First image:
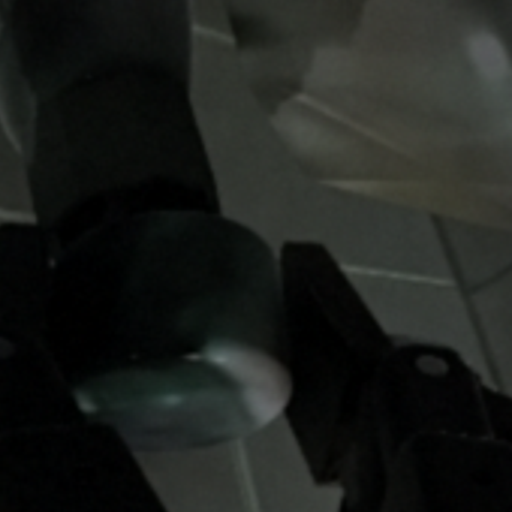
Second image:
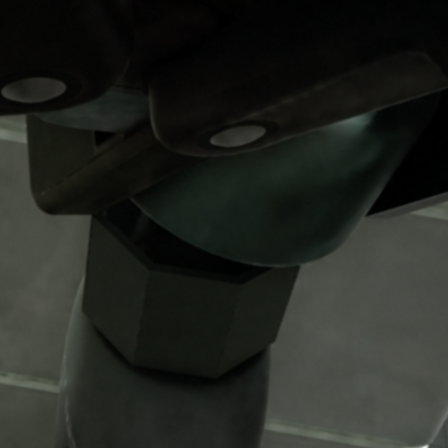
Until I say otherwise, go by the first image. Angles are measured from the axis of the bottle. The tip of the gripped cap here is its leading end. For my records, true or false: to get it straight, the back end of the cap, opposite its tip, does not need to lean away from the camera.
False
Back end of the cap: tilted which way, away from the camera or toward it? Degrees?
Toward the camera, 7°
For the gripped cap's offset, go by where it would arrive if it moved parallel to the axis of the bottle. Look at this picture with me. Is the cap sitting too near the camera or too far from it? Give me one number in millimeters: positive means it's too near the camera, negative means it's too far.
+5 mm
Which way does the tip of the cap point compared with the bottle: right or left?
Right
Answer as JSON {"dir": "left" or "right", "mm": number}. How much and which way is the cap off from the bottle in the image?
{"dir": "right", "mm": 3}
